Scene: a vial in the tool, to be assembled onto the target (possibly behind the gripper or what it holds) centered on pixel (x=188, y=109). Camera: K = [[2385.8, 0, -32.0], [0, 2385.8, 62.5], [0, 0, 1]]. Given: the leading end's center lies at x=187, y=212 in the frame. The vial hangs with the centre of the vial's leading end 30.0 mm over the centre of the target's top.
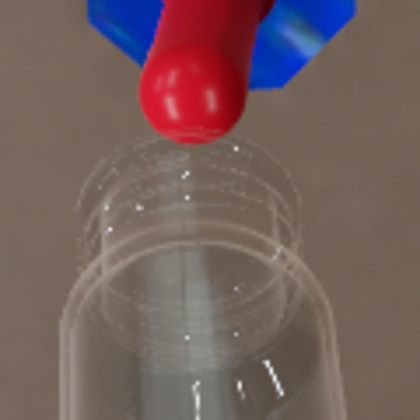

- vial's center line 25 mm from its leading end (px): x=199, y=380
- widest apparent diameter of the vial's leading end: 225 px
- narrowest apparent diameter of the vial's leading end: 171 px
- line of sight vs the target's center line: 25°
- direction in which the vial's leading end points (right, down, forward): [0.03, -0.59, 0.80]
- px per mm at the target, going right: 8.7
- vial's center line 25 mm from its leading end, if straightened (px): x=161, y=330
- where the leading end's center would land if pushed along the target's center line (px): x=213, y=95
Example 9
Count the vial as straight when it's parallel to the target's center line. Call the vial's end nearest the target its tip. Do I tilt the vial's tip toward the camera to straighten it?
No.
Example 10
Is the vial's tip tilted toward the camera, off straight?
Yes.
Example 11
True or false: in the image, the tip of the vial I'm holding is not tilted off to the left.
False
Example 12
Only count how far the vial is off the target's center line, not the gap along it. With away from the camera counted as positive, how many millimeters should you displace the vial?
2 mm
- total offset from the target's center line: 3 mm
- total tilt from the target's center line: 16°
